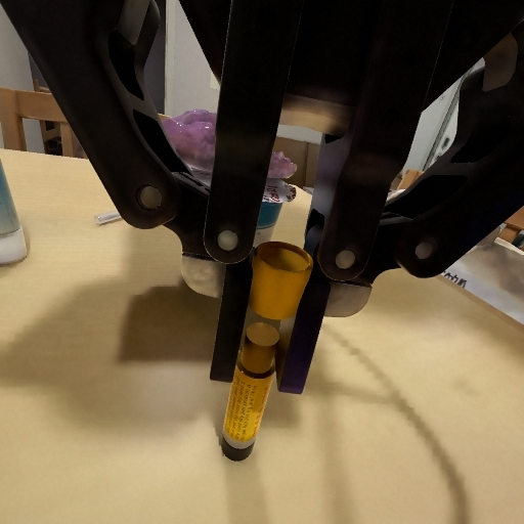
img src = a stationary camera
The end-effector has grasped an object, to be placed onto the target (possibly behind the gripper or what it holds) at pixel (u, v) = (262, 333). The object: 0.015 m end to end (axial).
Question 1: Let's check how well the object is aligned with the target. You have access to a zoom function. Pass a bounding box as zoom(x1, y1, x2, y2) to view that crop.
zoom(160, 180, 420, 440)
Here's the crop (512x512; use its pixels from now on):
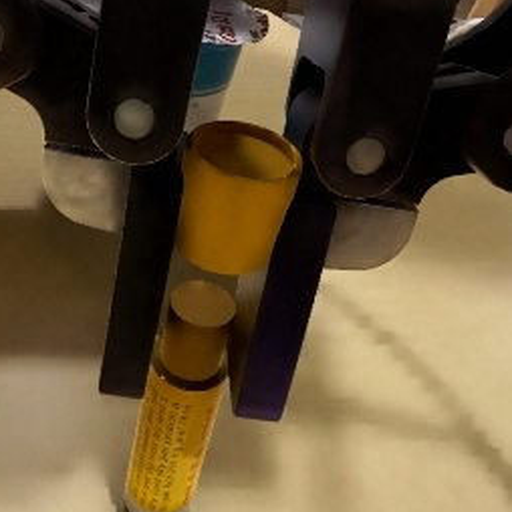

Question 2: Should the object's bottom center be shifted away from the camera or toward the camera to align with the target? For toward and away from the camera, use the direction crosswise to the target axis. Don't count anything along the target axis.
away

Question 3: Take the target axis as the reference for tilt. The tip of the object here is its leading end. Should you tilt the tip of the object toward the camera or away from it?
toward

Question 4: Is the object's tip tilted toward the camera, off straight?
No.

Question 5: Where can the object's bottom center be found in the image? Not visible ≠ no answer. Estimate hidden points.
[222, 238]

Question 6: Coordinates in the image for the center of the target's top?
[203, 302]

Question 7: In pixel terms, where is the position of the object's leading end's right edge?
[274, 251]

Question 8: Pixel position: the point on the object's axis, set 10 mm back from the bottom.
[236, 181]

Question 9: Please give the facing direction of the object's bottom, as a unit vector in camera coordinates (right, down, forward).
[-0.18, 0.83, 0.52]

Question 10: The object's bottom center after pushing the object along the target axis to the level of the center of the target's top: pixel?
[198, 338]

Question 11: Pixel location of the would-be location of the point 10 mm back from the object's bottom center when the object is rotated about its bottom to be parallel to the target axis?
[236, 178]
